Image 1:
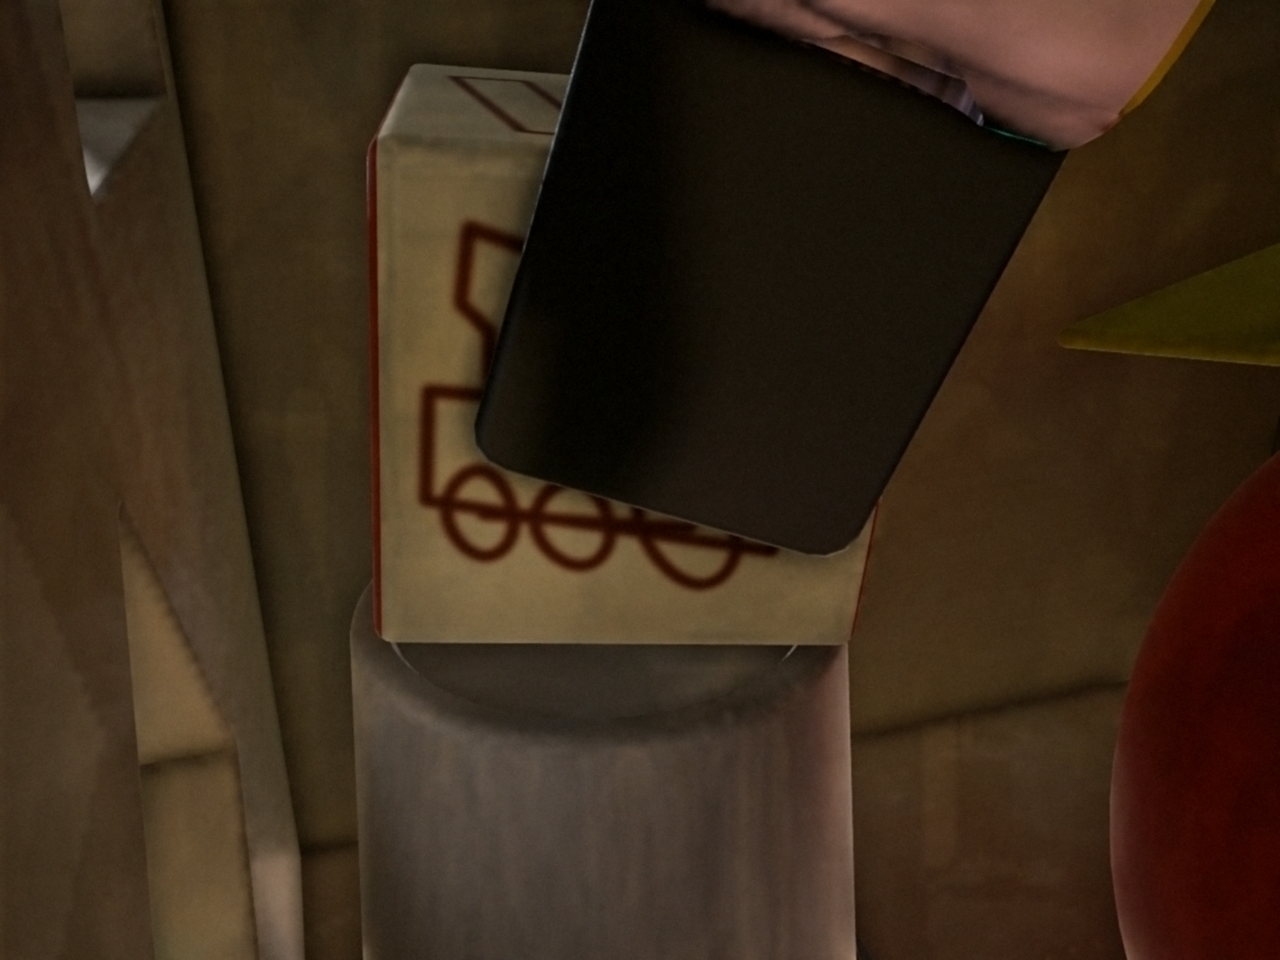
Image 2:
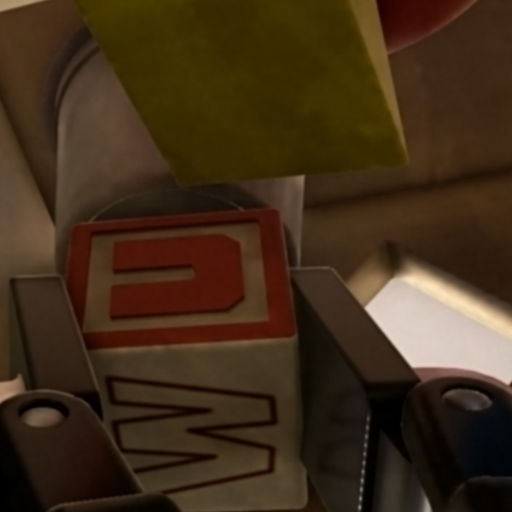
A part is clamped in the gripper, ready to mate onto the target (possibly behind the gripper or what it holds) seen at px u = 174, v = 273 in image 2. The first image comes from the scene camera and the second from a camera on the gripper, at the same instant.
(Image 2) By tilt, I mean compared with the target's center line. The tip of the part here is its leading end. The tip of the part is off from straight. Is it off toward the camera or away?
away

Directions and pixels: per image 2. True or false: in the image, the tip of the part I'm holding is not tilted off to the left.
False

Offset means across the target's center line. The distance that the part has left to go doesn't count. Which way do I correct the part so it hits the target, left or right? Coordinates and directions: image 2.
left

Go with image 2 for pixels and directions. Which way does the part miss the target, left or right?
right

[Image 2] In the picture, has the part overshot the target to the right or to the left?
It has overshot to the right.
